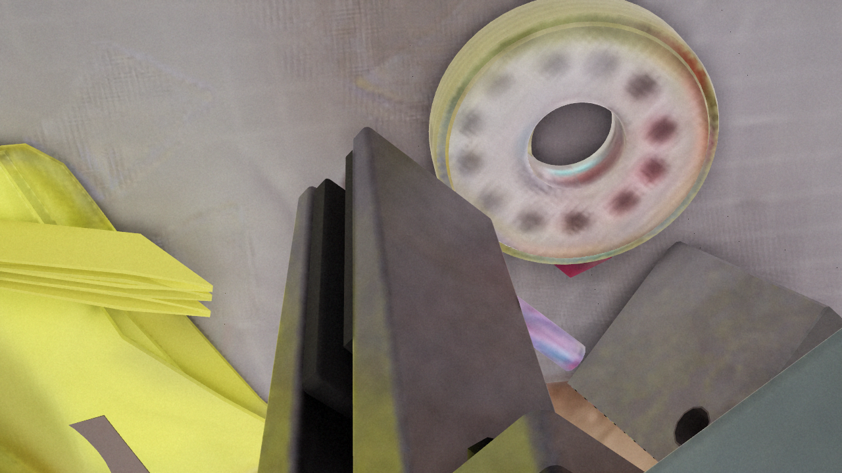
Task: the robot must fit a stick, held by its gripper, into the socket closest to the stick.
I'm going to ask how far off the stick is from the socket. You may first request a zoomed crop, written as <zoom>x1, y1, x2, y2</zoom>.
<zoom>450, 173, 750, 473</zoom>
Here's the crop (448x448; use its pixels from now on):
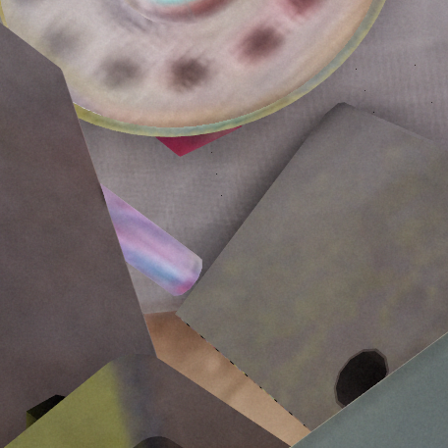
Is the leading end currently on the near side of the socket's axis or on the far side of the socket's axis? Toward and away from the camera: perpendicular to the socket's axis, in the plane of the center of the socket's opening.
Far side
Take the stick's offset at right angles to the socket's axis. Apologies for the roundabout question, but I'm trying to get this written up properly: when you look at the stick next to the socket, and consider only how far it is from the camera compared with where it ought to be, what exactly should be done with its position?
Move it closer to the camera
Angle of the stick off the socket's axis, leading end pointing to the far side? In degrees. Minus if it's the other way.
-1
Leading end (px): [186, 276]
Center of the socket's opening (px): [360, 379]
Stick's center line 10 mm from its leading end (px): [131, 235]
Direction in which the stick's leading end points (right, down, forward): [0.75, 0.55, 0.37]
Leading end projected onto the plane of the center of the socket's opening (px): [331, 382]
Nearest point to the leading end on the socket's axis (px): [214, 270]
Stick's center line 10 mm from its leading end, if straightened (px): [131, 236]
